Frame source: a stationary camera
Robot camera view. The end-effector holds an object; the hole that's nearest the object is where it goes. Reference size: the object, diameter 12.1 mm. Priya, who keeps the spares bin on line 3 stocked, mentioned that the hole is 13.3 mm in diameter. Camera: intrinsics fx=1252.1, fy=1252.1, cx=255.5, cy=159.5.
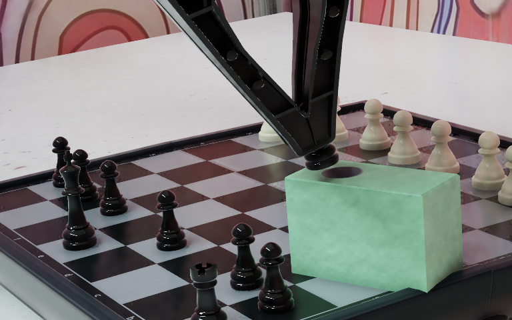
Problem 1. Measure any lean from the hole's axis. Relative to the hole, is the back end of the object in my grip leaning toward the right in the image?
No
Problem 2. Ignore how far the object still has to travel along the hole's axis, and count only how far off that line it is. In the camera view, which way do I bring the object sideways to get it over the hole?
To the right
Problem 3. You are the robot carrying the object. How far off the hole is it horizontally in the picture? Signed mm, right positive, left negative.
-6.4 mm
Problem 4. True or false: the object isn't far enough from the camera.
True
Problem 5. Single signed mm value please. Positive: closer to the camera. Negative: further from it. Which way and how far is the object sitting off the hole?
6.6
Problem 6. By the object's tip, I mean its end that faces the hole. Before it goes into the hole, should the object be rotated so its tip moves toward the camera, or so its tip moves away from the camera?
It should be rotated so its tip moves toward the camera.
